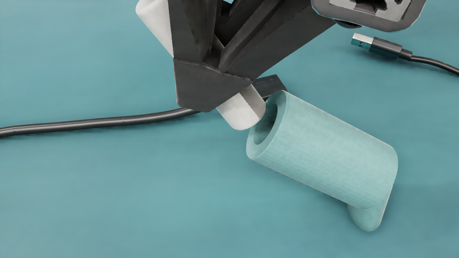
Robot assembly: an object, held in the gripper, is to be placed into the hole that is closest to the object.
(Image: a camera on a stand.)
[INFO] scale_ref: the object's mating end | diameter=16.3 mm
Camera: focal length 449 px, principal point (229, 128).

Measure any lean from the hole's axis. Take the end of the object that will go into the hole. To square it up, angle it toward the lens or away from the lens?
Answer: Toward the lens
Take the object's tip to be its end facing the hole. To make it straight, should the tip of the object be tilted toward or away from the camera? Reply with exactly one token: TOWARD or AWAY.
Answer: TOWARD
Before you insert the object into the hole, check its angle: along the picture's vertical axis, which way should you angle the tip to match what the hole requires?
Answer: Up
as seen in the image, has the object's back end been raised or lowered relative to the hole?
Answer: it's been raised.
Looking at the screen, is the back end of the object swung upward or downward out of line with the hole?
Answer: upward
